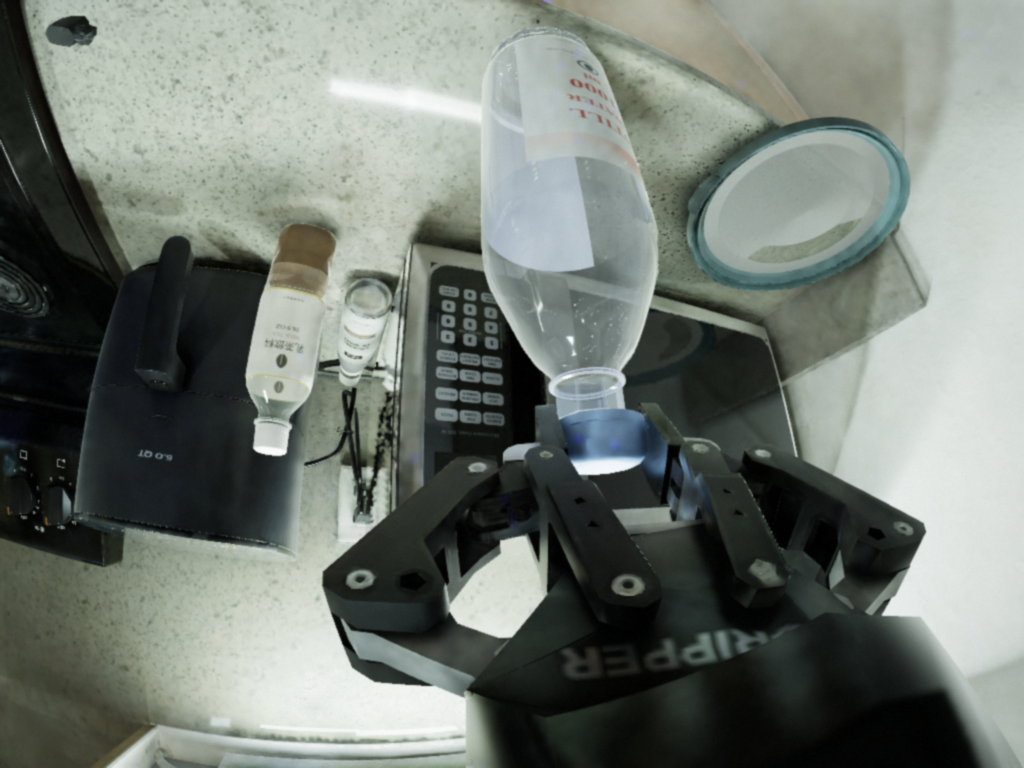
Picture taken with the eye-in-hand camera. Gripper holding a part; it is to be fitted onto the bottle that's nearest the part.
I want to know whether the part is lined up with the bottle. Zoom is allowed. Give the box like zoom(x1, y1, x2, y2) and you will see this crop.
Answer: zoom(550, 360, 690, 500)
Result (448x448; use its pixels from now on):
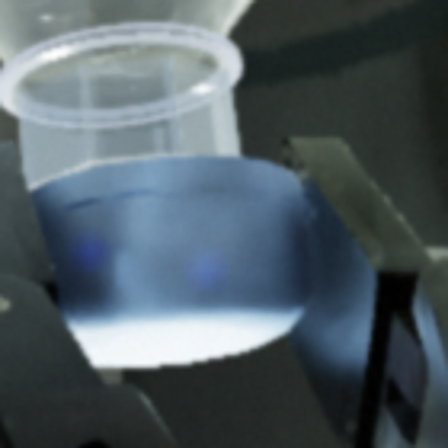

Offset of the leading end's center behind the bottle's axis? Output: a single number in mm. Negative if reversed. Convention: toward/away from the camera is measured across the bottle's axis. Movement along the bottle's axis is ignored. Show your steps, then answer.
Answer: Leading end at (156, 200), bottle at (133, 192)
Gap along the axis ≈ 4.4 mm
Pushed straight on, it lands at (152, 163)
Its miss has a component of 26.5 px toward the viewer
Scale that way ≈ 2.67 px/mm
Offset = 26.5 / 2.67 = 9.9 mm
Answer: -9.9

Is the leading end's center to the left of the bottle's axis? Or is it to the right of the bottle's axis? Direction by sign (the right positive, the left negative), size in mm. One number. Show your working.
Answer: Leading end at (156, 200), bottle at (133, 192)
Gap along the axis ≈ 4.4 mm
Pushed straight on, it lands at (152, 163)
Its miss has a component of 21.9 px to the right
Scale that way ≈ 8.66 px/mm
Offset = 21.9 / 8.66 = 2.5 mm
Answer: +2.5

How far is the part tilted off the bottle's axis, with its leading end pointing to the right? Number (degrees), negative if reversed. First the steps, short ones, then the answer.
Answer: Leading end at (156, 200)
10 mm back along its center line: (163, 288)
If it were straight, that would be at (165, 288)
The difference has a component of 1.5 px to the left
At about 9.15 px/mm, that's 1.5 / 9.15 = 0.2 mm
Its tail end leans asin(0.2 / 10) = 1° that way, so its leading end points to the right
Answer: +1

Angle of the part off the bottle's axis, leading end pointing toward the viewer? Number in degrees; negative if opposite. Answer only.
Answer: 0
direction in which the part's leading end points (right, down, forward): [-0.02, -0.92, 0.39]
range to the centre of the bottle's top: 17.6 cm
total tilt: 1°
